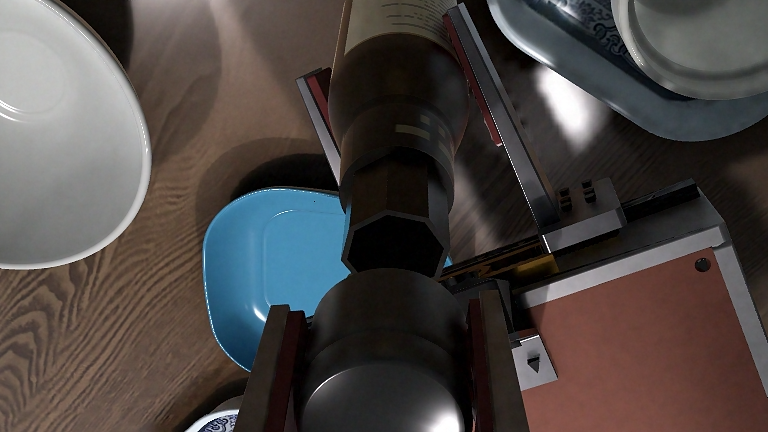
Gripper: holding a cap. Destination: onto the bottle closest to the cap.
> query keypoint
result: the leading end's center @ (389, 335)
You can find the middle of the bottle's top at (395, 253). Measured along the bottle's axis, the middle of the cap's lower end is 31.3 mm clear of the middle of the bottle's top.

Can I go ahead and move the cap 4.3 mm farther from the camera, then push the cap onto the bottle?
No. Tilt the cap's rear end 9° farther from the camera, pivoting on its leading end. Then make that move, and push it straight on.
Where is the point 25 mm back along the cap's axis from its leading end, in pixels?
(384, 421)
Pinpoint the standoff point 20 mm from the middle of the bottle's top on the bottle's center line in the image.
(393, 312)
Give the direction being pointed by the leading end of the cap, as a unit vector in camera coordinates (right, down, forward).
[0.04, -0.46, 0.89]
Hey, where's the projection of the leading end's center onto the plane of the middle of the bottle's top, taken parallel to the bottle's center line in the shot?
(392, 239)
